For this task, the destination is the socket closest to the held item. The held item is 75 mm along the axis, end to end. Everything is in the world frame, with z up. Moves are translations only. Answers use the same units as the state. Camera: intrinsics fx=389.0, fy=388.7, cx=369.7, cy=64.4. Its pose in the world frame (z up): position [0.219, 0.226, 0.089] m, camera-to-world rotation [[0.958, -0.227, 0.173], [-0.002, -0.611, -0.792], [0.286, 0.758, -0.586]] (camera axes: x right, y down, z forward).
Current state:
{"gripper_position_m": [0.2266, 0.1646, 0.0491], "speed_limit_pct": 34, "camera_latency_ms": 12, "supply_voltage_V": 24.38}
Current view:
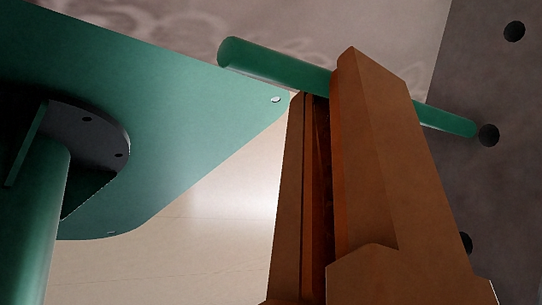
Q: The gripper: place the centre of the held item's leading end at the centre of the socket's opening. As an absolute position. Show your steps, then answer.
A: Now at [0.2266, 0.1646, 0.0491]
Move by [0.0032, 0.0025, 0.0044]
x: 0.2266 + 0.0032 = 0.2298
y: 0.1646 + 0.0025 = 0.1671
z: 0.0491 + 0.0044 = 0.0535
So: [0.2298, 0.1671, 0.0535]

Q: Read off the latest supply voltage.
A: 24.38 V
